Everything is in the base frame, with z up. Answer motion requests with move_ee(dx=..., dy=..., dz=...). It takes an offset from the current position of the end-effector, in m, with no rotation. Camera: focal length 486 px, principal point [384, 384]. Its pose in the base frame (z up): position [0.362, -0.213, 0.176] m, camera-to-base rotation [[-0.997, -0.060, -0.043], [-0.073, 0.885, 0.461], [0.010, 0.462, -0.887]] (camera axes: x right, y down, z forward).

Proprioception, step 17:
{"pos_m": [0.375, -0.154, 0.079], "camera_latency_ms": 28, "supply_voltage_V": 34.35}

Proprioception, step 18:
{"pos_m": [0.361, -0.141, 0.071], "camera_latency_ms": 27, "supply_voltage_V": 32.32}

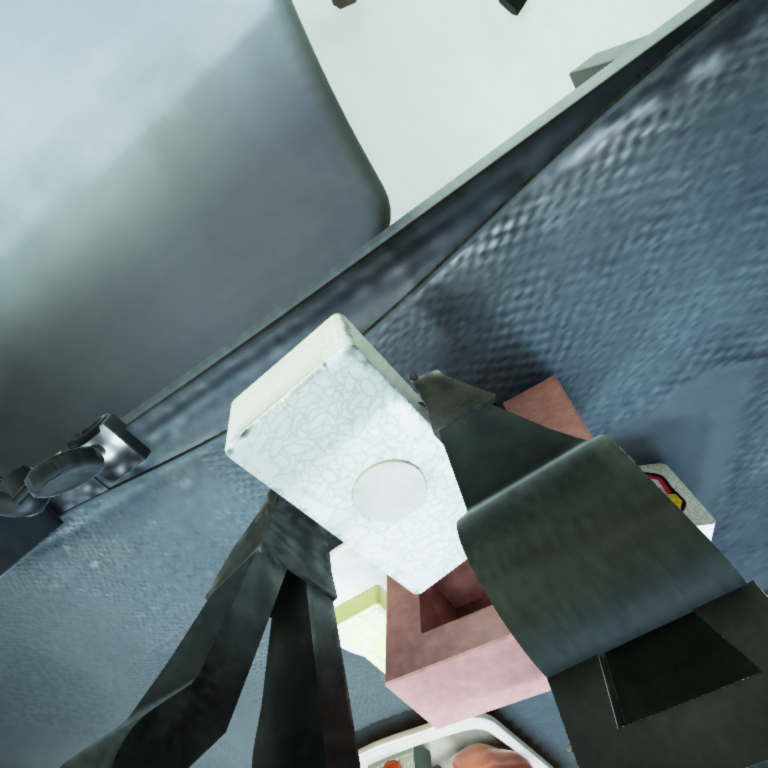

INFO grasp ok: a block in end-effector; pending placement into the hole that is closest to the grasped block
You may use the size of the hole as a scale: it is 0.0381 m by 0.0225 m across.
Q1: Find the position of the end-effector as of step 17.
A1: [0.375, -0.154, 0.079]

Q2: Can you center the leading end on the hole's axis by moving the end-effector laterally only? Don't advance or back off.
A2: move_ee(dx=0.002, dy=0.002, dz=0.005)

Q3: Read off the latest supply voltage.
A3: 32.32 V
